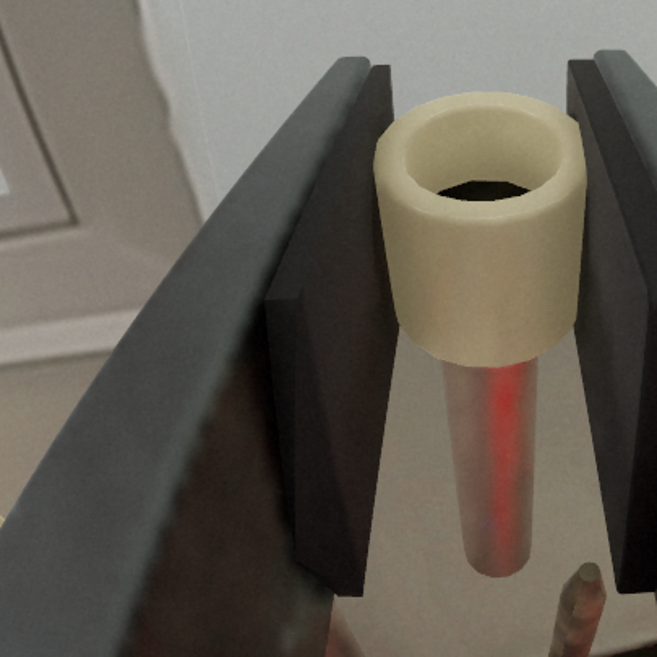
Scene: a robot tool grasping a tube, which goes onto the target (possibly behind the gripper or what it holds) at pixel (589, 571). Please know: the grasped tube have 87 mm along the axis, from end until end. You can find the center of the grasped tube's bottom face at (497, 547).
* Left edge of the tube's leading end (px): (464, 543)
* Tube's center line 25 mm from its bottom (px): (494, 478)
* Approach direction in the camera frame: [-0.03, 0.69, 0.73]
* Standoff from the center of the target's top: 1.3 mm
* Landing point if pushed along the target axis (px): (497, 550)
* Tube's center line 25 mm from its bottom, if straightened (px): (497, 480)
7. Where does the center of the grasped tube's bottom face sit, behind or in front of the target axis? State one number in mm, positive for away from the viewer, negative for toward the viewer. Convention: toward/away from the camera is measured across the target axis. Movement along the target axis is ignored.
2.2
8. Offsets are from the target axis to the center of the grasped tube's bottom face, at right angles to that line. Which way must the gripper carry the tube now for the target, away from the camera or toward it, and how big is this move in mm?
Toward the camera, 2.2 mm.
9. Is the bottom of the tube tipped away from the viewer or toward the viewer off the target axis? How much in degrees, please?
1 degree toward
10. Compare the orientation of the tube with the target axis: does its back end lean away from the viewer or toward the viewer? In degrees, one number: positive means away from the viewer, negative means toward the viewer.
1
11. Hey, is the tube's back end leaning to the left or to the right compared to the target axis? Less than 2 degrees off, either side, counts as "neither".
neither
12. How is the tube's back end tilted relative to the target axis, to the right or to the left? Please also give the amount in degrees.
1 degree left
